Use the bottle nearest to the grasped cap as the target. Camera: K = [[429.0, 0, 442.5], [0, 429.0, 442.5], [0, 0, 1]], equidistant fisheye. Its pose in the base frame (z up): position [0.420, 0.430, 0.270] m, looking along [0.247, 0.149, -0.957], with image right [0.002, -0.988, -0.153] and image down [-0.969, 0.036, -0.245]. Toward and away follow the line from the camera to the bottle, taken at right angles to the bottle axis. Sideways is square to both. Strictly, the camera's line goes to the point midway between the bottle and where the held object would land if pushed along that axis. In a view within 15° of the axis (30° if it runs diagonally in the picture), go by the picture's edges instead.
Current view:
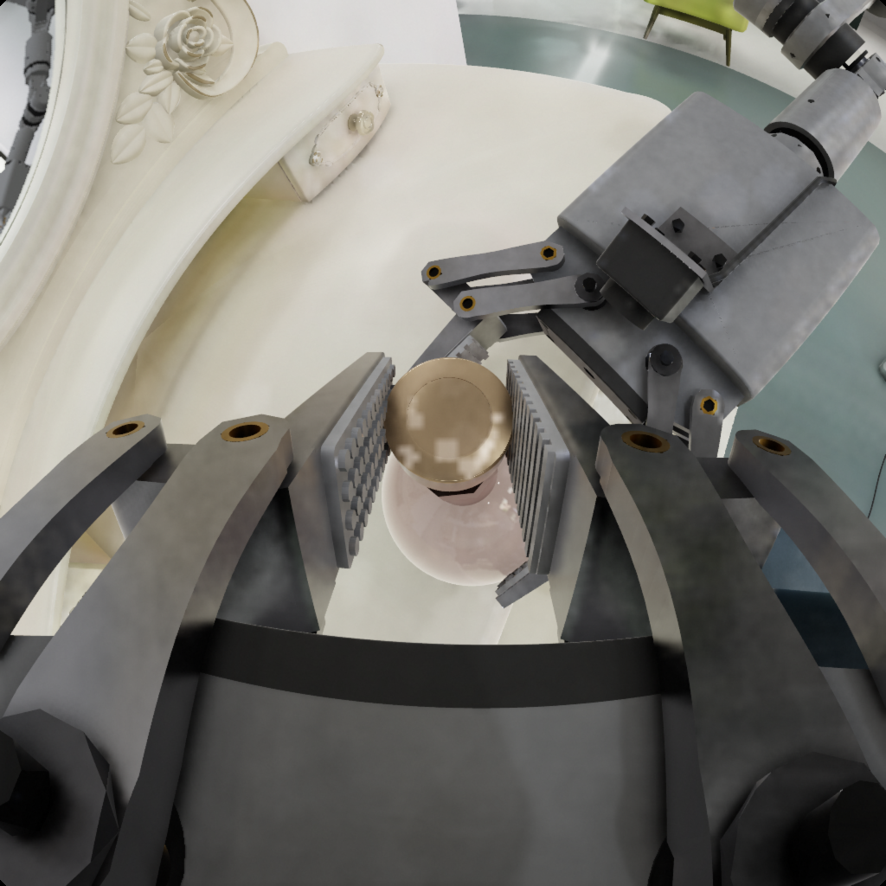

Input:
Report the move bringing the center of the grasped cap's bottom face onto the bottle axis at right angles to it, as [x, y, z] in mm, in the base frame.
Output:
[-3.6, 0.0, 0.0]

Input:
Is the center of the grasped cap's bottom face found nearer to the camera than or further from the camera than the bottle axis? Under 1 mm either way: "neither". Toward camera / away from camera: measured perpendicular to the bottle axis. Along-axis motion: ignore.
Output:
further

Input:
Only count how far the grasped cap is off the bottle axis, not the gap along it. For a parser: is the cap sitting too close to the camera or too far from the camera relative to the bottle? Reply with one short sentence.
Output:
It is too far from the camera.

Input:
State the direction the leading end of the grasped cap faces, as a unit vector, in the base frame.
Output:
[0.01, 0.13, -0.99]

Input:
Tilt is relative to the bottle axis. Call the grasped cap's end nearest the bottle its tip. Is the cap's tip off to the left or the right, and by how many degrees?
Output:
The left, 6°

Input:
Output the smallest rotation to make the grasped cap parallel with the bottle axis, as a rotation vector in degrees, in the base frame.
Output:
[-7, 0, 0]

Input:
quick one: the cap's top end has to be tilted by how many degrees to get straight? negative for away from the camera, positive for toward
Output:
-4°

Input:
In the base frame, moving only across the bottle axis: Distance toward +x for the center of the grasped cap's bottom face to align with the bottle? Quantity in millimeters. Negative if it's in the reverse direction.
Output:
-3.6

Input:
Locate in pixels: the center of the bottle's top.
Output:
[452, 452]

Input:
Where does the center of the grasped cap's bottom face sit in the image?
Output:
[449, 433]

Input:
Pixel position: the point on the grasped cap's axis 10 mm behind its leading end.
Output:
[449, 422]

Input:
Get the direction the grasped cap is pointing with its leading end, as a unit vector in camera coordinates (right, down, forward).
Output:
[0.03, 0.24, 0.97]

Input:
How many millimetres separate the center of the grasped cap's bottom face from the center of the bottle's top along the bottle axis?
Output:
5.0 mm

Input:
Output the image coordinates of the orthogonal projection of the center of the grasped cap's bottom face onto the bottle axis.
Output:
[449, 447]

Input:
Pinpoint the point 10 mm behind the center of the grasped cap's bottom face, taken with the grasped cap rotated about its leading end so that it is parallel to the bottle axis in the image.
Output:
[443, 422]

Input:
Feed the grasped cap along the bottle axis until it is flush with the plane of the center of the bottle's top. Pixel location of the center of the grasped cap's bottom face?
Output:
[452, 439]
